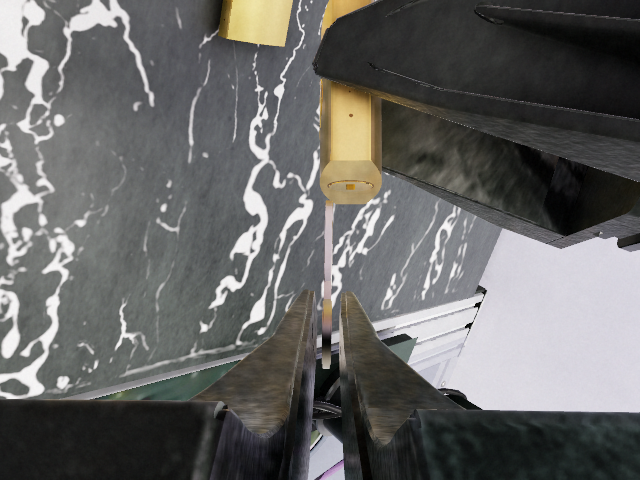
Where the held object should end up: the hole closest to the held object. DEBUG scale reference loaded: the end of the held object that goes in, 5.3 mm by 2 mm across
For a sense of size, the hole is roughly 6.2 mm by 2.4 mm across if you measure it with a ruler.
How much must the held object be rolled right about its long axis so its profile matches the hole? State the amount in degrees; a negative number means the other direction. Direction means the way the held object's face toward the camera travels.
-1
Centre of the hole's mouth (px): (350, 186)
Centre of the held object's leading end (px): (329, 200)
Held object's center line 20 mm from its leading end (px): (327, 279)
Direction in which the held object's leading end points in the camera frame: [0.02, -0.99, 0.15]
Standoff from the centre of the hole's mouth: 3.6 mm
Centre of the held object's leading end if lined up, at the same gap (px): (350, 201)
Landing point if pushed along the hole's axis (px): (329, 186)
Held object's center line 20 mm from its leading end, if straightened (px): (328, 279)
